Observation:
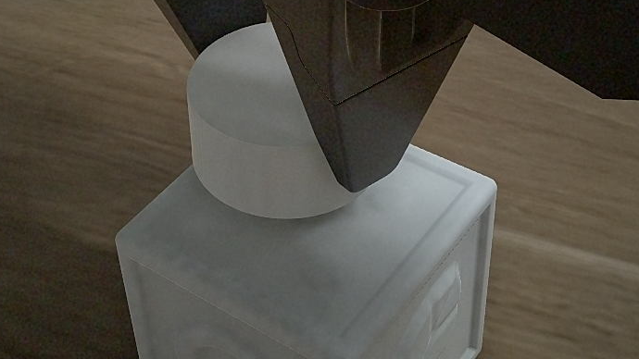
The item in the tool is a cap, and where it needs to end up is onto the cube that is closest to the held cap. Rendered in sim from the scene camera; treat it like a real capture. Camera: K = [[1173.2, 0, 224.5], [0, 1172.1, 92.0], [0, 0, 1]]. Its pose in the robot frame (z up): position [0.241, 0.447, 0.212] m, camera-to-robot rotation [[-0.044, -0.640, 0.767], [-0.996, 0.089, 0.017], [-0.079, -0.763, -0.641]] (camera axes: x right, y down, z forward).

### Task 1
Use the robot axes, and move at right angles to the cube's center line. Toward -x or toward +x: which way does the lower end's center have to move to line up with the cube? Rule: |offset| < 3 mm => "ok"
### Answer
-x

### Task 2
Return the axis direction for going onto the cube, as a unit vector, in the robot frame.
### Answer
[0.00, 0.00, -1.00]

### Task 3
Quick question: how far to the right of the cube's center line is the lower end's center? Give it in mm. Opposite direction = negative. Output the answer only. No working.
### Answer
-3.1

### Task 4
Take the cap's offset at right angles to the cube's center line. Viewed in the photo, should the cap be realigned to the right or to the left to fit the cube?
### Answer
Right

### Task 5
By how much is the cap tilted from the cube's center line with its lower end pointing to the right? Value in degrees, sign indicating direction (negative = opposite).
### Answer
-1

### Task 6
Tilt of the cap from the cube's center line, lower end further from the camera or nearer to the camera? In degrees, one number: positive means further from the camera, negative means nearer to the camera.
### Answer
0

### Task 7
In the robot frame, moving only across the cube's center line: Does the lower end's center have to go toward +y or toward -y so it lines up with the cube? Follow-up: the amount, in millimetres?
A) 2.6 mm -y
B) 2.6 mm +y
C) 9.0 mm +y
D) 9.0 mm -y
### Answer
A

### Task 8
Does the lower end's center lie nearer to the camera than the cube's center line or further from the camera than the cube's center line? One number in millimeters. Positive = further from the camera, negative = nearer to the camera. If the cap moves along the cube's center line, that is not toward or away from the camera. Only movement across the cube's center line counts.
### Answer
+10.2

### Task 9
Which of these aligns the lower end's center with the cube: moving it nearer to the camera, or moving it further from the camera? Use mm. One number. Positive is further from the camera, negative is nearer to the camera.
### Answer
-10.2

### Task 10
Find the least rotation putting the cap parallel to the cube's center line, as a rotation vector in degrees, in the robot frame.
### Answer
[-1, 0, 0]
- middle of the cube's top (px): (306,207)
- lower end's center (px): (287,150)
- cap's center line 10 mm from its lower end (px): (286,111)
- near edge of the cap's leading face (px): (290,219)
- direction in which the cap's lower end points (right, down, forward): [0.05, 0.76, 0.64]
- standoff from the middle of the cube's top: 5.5 mm
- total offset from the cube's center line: 10.6 mm
